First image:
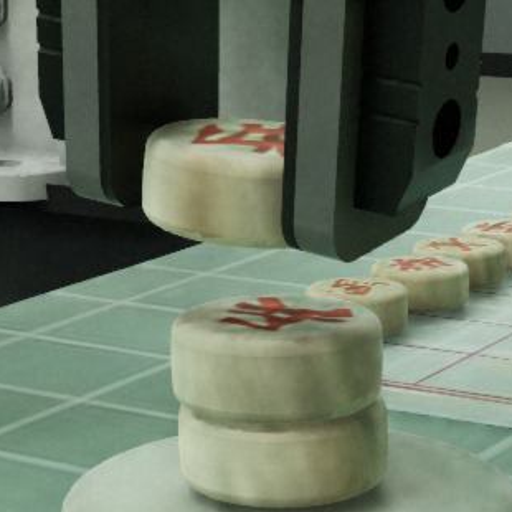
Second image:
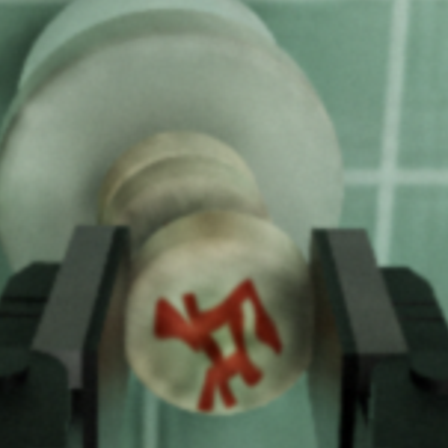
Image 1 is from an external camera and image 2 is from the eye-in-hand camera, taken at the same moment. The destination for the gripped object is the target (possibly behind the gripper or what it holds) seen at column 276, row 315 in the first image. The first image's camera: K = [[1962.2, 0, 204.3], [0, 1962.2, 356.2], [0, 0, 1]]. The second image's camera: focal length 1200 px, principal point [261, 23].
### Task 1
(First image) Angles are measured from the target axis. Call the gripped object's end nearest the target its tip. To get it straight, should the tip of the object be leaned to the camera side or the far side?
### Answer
Lean it 4° to the camera side.
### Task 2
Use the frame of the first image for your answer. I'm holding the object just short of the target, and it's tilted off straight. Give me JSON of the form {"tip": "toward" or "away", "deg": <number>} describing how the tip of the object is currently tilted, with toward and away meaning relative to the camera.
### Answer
{"tip": "away", "deg": 4}
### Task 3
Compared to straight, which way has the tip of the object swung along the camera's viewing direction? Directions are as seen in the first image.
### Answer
Away from the camera
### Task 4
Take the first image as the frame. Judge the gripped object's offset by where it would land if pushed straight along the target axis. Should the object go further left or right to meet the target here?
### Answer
right
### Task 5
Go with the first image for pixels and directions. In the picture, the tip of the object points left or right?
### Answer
left
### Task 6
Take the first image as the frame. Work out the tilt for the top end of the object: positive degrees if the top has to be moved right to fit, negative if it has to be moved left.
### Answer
-6°
